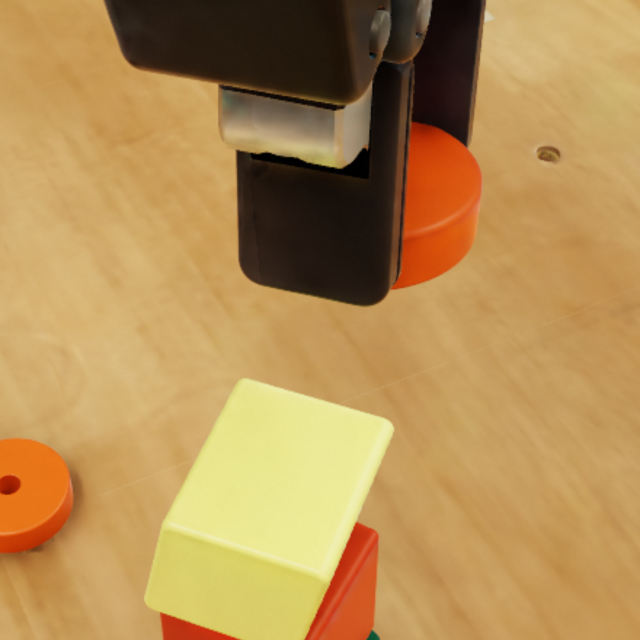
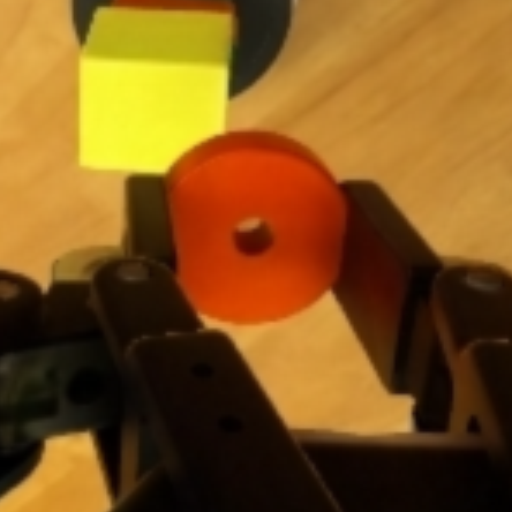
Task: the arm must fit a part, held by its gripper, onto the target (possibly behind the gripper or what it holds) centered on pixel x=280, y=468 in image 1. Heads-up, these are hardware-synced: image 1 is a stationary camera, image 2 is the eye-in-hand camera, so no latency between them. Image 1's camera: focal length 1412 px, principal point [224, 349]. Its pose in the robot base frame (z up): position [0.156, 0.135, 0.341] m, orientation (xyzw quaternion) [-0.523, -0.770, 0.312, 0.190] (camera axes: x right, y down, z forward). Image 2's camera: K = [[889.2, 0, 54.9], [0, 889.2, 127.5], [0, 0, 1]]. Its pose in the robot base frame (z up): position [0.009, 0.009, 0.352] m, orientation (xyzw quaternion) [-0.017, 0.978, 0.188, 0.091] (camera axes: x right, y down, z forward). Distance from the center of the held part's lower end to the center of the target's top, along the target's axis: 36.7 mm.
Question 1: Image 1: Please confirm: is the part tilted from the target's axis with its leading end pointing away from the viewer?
No

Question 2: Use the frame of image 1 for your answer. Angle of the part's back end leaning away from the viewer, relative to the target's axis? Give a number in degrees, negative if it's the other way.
8.3

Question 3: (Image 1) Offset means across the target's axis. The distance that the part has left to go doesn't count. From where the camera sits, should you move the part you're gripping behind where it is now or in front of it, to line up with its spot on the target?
In front

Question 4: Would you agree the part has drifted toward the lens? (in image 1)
No

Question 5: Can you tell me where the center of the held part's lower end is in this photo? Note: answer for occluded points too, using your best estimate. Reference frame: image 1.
[355, 225]

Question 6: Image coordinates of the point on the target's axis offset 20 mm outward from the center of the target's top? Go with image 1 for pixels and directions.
[279, 387]

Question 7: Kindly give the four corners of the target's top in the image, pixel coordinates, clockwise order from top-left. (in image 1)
[239, 373], [394, 416], [326, 576], [159, 523]

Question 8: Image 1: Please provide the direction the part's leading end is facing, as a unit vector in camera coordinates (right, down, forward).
[0.00, 0.78, 0.63]

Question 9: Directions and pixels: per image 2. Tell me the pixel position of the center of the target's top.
[150, 119]

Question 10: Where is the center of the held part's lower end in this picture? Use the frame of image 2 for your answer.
[244, 216]

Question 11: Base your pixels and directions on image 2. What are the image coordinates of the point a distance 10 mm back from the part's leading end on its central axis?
[252, 240]

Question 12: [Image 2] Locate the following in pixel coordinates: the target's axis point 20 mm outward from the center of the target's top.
[142, 152]

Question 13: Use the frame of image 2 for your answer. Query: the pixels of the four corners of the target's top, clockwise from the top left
[78, 57], [229, 65], [221, 179], [77, 168]

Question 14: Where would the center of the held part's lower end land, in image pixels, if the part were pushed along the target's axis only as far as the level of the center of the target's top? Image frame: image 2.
[242, 143]

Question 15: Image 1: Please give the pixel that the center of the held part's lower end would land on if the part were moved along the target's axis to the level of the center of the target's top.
[348, 384]
